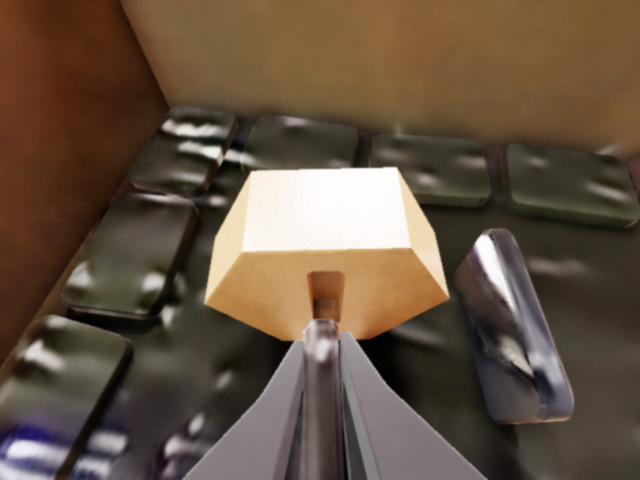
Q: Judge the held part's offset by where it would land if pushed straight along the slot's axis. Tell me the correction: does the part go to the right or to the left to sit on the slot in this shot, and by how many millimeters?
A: To the right, 2 millimeters

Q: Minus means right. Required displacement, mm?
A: -2 mm

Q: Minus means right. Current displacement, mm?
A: 2 mm

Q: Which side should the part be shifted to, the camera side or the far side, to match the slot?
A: The far side, 3 mm.

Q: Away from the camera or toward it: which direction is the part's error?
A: Toward the camera.

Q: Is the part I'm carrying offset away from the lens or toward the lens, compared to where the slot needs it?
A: It's offset toward the lens.

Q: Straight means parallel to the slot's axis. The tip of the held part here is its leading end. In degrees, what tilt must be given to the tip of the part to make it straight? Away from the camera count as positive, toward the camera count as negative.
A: +6.5°

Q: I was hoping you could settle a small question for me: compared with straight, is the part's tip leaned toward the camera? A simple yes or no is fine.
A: Yes

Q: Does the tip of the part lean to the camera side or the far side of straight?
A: It leans to the camera side, by 6.5°.
